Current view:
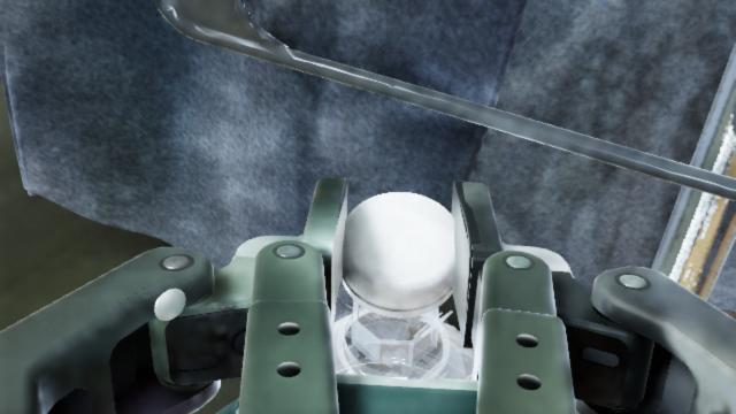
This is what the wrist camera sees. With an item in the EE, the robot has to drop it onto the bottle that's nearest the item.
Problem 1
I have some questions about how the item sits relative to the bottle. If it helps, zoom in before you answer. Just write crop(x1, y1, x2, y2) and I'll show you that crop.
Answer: crop(360, 224, 550, 414)
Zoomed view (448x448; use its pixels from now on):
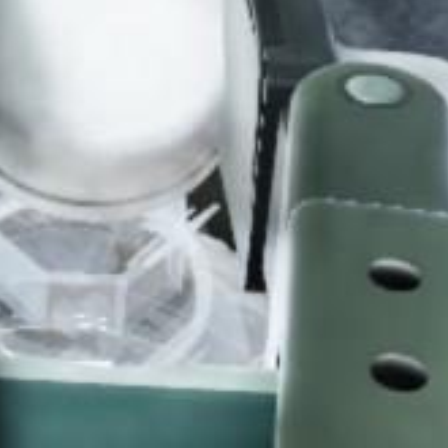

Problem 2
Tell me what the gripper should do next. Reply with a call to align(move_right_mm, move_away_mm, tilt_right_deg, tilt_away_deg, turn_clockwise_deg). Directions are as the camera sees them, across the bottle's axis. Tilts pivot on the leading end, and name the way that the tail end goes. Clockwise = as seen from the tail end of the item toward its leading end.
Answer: align(-0.2, 0.1, 0, 11, 0)

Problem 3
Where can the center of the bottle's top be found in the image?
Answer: [83, 203]

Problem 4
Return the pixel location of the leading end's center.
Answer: [92, 99]

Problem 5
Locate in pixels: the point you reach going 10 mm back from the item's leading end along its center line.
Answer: [96, 39]

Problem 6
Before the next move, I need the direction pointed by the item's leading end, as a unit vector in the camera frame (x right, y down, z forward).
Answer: [0.00, 0.63, 0.77]

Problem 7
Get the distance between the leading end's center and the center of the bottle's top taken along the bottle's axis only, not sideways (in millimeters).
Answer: 16

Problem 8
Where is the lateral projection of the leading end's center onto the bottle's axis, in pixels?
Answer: [90, 98]

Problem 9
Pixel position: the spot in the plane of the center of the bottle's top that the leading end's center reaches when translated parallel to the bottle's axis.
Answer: [86, 204]
